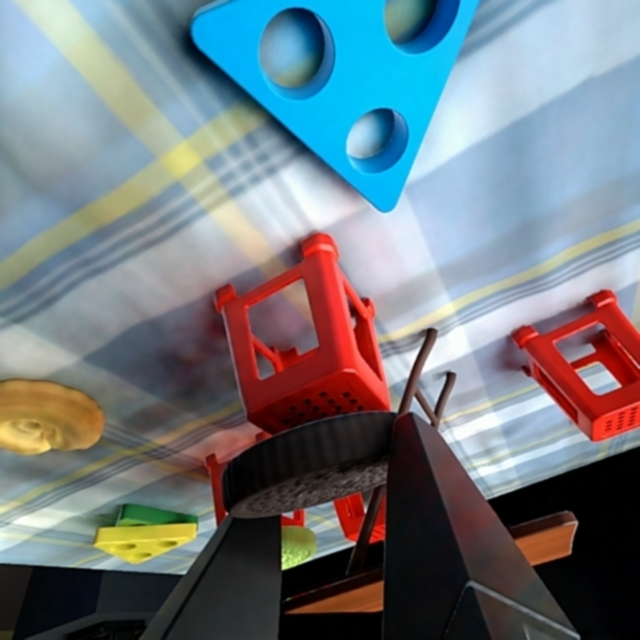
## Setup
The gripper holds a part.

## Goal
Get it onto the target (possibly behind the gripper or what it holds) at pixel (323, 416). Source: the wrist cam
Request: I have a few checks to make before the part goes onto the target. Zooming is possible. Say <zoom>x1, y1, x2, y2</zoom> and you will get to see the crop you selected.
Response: <zoom>170, 320, 460, 610</zoom>
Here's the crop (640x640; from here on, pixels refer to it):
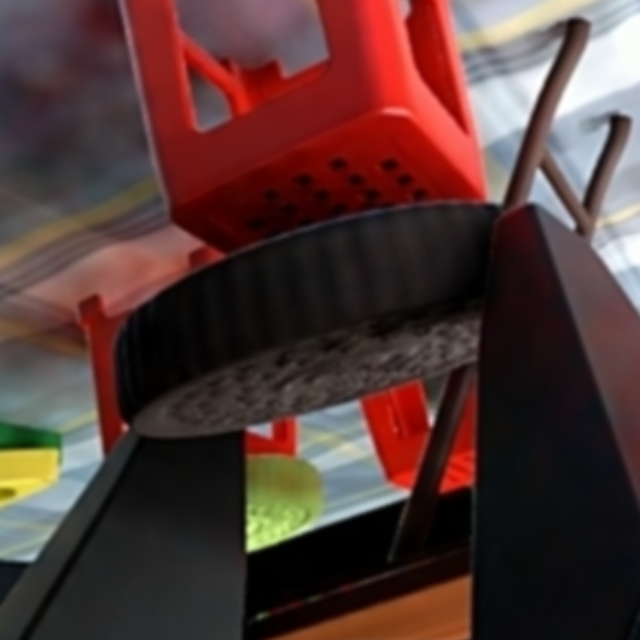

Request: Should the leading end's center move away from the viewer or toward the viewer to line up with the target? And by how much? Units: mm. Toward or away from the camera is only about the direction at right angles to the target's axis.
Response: toward, 2.7 mm

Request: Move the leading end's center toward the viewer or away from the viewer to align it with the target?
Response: toward

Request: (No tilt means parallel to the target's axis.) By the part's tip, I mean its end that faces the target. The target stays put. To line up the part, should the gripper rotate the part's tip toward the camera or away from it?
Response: Rotate the tip 10° away from the camera.

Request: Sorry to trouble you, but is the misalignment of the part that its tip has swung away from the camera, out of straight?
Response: No

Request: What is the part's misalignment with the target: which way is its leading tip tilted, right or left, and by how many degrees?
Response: Left, 3 degrees

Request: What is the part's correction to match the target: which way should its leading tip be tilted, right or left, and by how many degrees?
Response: Right, 3 degrees
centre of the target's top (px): (338, 213)
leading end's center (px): (331, 288)
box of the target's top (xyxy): [149, 98, 501, 298]
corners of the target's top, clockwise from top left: (149, 216), (403, 98), (501, 211), (290, 298)
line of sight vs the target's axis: 62°
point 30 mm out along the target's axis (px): (406, 533)
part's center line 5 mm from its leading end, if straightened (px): (341, 335)
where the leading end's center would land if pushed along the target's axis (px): (320, 229)
